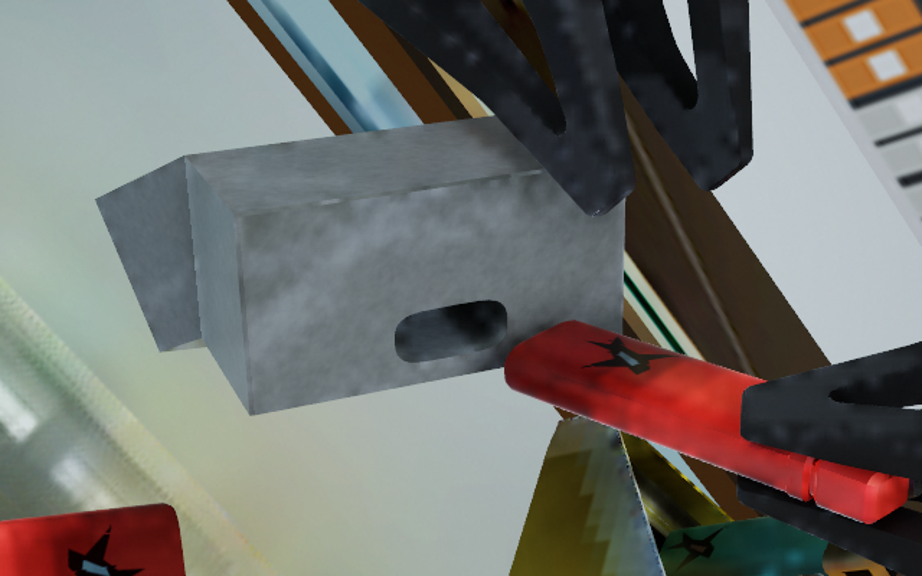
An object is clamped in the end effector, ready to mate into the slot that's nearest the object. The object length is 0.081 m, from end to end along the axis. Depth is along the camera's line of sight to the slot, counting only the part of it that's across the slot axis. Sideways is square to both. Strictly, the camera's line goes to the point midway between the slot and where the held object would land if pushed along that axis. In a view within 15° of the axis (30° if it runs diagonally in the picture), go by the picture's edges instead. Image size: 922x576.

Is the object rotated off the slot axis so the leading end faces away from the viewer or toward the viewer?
Toward
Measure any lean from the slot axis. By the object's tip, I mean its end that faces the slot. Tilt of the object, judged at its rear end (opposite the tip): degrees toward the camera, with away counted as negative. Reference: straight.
-17°
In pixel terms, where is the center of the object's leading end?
(538, 352)
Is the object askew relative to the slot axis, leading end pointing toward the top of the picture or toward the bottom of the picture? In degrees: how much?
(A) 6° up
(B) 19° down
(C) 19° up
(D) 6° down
B
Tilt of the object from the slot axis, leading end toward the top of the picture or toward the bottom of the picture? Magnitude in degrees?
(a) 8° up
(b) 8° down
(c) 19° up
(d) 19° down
d
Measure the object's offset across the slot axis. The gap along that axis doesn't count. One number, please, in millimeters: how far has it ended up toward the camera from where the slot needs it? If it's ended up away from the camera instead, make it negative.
-15.2 mm
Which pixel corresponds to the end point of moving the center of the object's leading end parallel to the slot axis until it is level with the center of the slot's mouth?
(528, 343)
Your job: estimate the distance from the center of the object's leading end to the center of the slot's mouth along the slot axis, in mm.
5.1
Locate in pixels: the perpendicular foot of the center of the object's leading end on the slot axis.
(461, 340)
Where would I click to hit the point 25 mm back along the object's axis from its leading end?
(640, 387)
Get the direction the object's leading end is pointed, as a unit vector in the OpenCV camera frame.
[-0.73, -0.24, 0.64]
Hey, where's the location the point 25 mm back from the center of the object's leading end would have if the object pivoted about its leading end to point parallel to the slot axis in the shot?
(595, 402)
